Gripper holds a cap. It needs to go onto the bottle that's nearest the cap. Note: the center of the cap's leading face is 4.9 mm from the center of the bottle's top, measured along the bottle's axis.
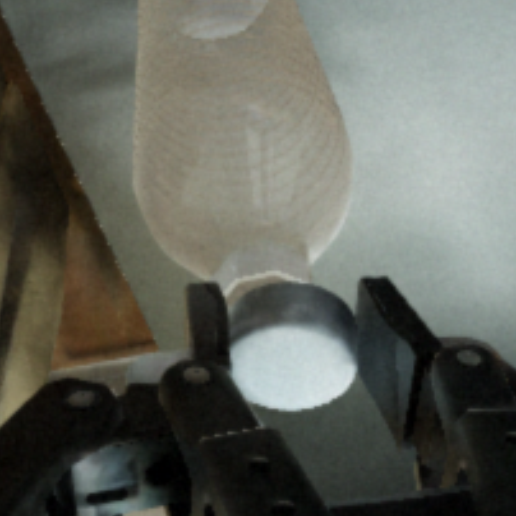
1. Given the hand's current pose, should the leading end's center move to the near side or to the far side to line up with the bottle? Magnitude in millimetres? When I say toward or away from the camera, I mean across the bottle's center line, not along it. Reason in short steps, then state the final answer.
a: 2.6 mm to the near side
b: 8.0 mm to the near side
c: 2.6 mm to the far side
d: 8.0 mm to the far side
Leading end at [291, 328], bottle at [265, 309]
Gap along the axis ≈ 4.9 mm
Pushed straight on, it lands at [288, 313]
Its miss has a component of 7.8 px to the far side
Scale that way ≈ 2.96 px/mm
Offset = 7.8 / 2.96 = 2.6 mm
So: a
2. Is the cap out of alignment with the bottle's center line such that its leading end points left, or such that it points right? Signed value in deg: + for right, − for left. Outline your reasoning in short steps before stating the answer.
Leading end at [291, 328]
10 mm back along its center line: [288, 361]
If it were straight, that would be at [297, 361]
The difference has a component of 8.8 px left
At about 4.57 px/mm, that's 8.8 / 4.57 = 1.9 mm
Its rear end leans asin(1.9 / 10) = 11° that way, so its leading end points right
So: 11
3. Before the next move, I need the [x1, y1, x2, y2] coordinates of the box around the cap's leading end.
[226, 280, 356, 371]
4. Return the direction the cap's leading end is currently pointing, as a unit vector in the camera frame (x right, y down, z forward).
[0.20, -0.57, 0.79]
